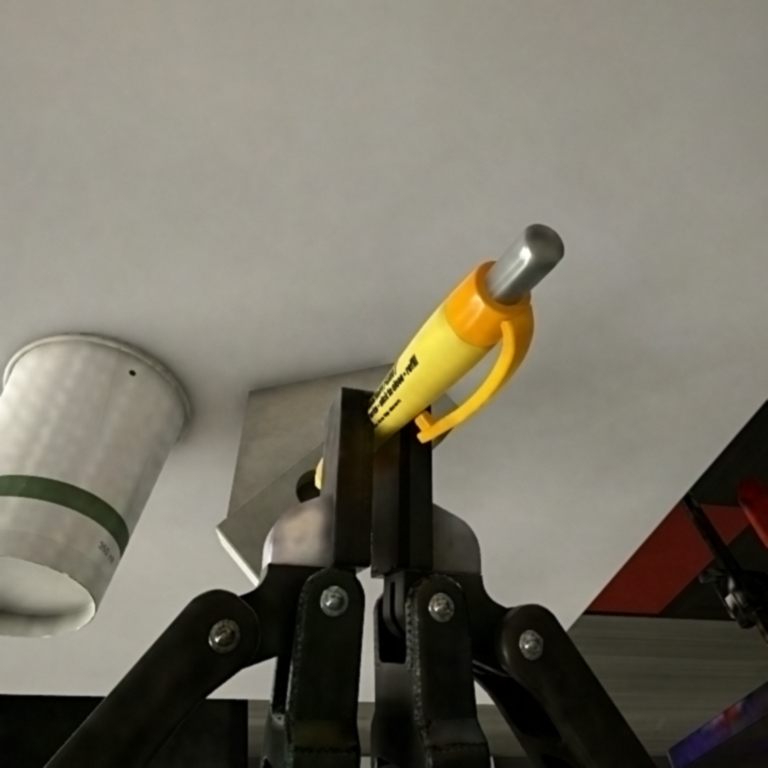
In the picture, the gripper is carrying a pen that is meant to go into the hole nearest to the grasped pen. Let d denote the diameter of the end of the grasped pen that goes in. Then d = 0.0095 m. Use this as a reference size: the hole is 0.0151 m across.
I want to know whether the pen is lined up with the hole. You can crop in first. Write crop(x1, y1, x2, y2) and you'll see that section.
crop(260, 430, 370, 540)
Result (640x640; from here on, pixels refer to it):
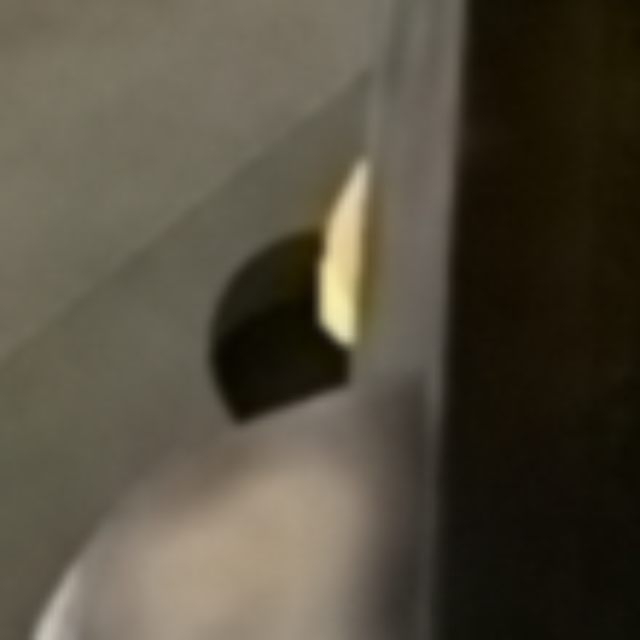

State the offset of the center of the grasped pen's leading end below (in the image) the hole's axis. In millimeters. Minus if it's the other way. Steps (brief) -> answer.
Leading end at [357, 310], hole at [330, 345]
Gap along the axis ≈ 19.0 mm
Pushed straight in, it lands at [330, 391]
Its miss has a component of 46.0 px toward the bottom of the picture
Scale that way ≈ 15.79 px/mm
Offset = 46.0 / 15.79 = 2.9 mm
Answer: 2.9

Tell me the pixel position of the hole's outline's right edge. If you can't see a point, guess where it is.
[450, 350]

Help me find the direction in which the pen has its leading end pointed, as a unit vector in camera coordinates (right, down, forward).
[-0.29, 0.36, 0.89]

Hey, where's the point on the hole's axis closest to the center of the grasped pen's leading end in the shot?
[357, 261]
